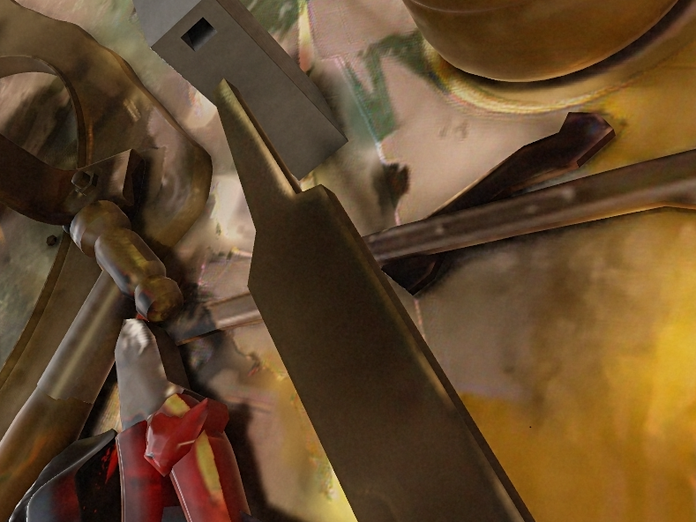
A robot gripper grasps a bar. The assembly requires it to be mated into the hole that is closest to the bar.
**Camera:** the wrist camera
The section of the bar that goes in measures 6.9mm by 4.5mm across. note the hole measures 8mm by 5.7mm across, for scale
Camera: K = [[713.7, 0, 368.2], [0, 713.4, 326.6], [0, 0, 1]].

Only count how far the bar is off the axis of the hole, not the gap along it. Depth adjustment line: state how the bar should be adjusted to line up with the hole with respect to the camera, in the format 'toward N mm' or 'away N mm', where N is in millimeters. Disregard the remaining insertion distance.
toward 4.7 mm

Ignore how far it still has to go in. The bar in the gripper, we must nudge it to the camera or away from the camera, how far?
To the camera, 4.7 mm.

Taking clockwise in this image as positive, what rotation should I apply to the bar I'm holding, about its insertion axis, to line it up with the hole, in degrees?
+5°

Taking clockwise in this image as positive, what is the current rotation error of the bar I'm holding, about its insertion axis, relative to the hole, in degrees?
-5°

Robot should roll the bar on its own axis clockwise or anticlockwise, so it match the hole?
clockwise
